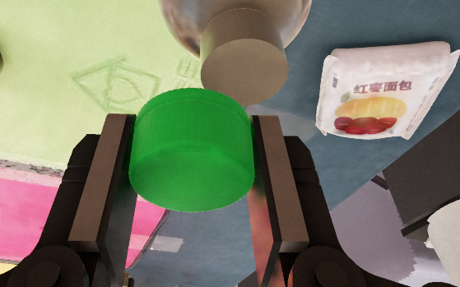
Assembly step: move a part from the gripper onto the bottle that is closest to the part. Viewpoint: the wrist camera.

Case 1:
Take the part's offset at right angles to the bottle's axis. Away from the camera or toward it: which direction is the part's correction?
Toward the camera.

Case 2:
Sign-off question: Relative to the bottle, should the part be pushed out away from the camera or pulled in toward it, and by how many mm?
In toward the camera, 2.8 mm

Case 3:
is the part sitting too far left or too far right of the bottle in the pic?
too far left

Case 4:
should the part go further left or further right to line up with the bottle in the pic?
further right
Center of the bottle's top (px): (244, 75)
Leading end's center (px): (193, 127)
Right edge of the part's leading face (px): (250, 125)
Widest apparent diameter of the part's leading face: 115 px
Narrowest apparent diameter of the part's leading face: 75 px
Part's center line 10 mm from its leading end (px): (192, 158)
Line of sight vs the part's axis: 49 degrees
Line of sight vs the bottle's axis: 41 degrees
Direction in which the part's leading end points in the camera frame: [0.00, -0.73, 0.68]
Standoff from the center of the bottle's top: 16.9 mm
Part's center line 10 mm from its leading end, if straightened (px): (192, 158)
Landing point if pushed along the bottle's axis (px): (194, 85)
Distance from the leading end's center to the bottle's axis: 15.2 mm
